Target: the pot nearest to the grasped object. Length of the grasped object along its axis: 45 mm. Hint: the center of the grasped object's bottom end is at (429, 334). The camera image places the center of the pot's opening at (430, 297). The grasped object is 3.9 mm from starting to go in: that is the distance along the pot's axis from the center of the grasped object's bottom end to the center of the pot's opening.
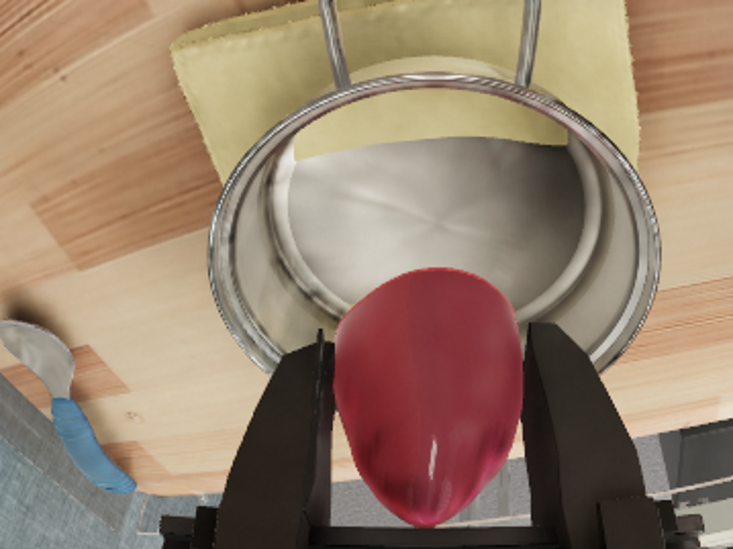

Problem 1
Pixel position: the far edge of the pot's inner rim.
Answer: (425, 428)

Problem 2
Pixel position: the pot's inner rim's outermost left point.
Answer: (213, 290)

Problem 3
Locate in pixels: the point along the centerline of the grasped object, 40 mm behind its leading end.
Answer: (434, 507)

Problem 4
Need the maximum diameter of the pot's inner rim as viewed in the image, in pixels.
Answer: 439 px

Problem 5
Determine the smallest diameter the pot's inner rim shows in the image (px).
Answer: 345 px

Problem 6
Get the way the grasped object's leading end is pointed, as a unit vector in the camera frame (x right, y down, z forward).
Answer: [0.01, -0.80, 0.60]

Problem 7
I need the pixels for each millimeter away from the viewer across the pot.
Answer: 3.4

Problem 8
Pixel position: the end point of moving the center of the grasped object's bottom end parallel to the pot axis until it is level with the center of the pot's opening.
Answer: (430, 322)

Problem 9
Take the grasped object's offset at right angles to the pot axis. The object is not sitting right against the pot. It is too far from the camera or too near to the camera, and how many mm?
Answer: Too far from the camera, by 7.5 mm.

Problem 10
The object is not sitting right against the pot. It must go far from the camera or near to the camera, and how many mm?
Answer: Near to the camera, by 7.5 mm.

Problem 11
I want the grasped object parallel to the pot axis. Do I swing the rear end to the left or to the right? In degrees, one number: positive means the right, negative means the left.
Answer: -3

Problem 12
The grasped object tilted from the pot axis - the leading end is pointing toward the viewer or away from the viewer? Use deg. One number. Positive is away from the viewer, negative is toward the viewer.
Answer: -7
